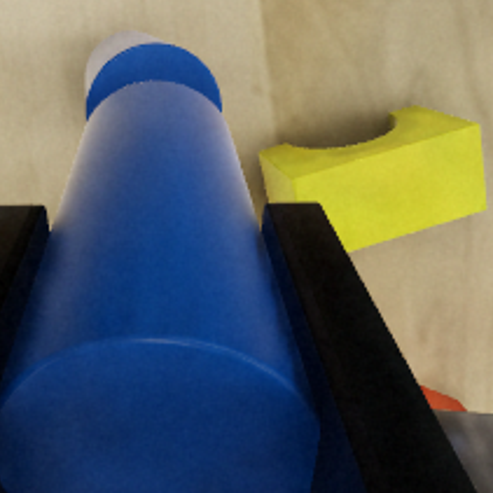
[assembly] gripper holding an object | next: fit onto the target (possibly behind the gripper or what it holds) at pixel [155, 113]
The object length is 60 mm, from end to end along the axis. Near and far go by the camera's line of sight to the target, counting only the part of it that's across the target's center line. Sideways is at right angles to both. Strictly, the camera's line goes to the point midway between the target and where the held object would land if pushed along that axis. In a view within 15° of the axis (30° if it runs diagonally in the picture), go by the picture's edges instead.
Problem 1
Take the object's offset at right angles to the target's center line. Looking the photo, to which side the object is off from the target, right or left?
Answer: Left
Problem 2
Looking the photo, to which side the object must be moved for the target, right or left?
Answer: Right
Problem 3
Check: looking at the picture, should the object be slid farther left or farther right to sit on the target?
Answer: Farther right
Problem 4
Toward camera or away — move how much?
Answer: 4.4 mm toward the camera.
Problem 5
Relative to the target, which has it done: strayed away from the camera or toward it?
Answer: away
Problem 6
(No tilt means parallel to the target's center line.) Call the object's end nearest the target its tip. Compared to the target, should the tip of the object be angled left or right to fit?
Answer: Left.
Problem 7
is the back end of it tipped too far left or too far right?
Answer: left
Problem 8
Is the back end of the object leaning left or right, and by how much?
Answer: Left, 12°
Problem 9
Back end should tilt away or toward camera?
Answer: toward
